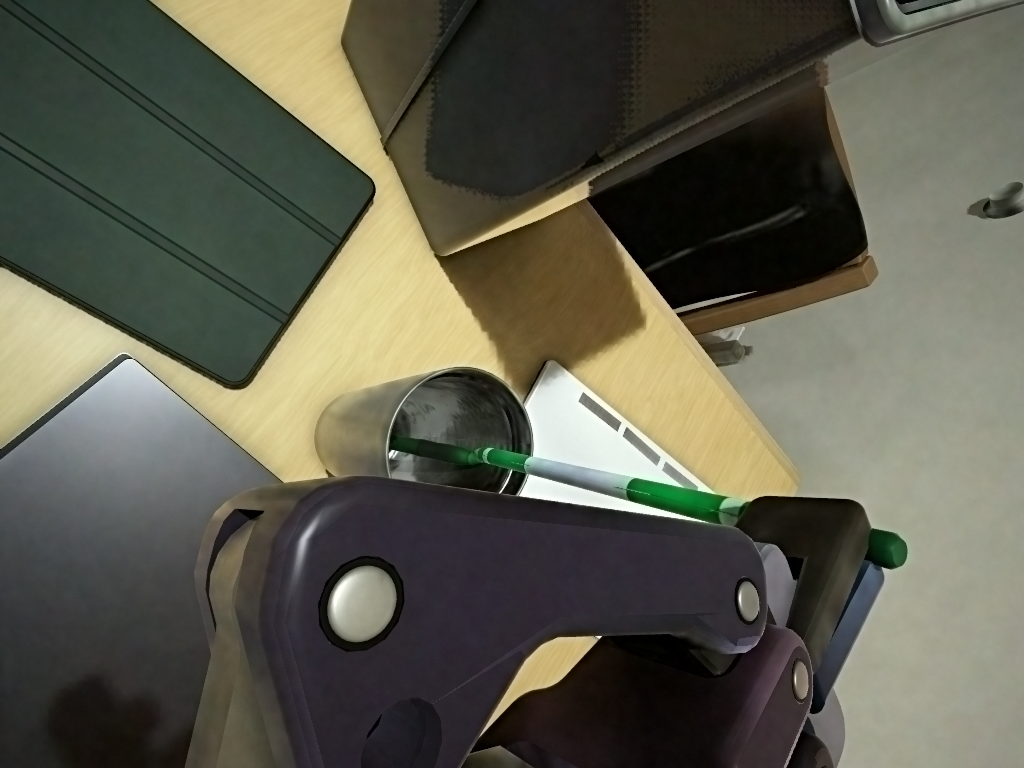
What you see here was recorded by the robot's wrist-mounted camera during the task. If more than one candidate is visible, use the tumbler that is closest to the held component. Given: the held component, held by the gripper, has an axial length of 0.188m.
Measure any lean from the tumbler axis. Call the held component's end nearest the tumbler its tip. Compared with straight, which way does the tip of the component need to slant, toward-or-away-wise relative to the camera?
Toward the camera
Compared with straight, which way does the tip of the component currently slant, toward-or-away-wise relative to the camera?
Away from the camera
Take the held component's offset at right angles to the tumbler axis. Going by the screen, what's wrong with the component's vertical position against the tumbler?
It's low
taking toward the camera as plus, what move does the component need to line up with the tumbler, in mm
+3.9 mm
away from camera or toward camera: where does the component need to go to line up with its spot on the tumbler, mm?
toward camera, 3.9 mm
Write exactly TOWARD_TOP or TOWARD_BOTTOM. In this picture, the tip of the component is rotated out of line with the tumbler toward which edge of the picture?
TOWARD_TOP
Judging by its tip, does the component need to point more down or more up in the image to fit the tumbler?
down
